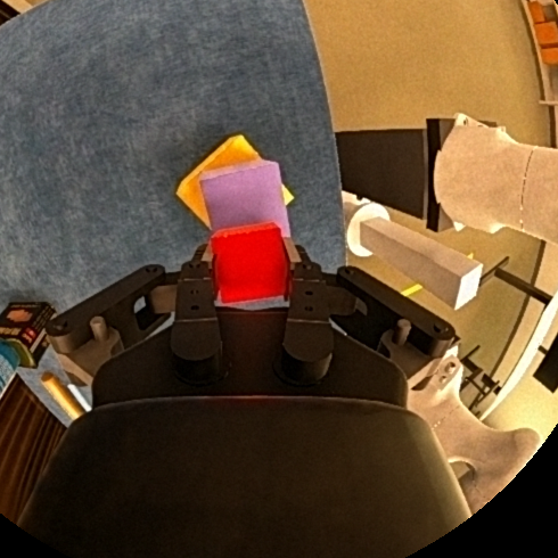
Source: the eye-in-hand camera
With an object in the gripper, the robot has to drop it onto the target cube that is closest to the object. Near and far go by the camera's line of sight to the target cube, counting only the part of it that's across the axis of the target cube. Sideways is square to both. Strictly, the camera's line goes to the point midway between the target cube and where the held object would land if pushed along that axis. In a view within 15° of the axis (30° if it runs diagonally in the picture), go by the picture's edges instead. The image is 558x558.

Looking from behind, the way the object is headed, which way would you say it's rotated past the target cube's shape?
Clockwise.

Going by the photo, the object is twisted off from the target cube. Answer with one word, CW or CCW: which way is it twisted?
CW

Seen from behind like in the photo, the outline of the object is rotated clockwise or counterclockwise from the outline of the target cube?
clockwise

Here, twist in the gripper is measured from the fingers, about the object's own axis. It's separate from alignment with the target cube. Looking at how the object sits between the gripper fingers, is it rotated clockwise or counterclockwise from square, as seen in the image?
Counterclockwise

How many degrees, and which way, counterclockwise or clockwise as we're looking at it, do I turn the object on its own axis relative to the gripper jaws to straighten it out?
9 degrees clockwise

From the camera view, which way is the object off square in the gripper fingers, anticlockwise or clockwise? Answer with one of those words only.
anticlockwise

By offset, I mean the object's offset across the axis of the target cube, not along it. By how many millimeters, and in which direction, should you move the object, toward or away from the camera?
21.9 mm toward the camera

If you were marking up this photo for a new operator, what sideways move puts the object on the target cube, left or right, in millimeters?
Right, 12.8 mm

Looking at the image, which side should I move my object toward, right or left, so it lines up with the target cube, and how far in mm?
Right, 12.8 mm

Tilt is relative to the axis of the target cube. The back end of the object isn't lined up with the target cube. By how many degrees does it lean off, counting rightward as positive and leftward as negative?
-4°

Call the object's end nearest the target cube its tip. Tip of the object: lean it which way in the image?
Left

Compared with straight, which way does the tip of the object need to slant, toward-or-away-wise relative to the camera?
Toward the camera

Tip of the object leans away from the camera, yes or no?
Yes

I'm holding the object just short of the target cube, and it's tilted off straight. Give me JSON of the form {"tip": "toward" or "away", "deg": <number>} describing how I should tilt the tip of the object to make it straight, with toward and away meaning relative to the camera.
{"tip": "toward", "deg": 16}
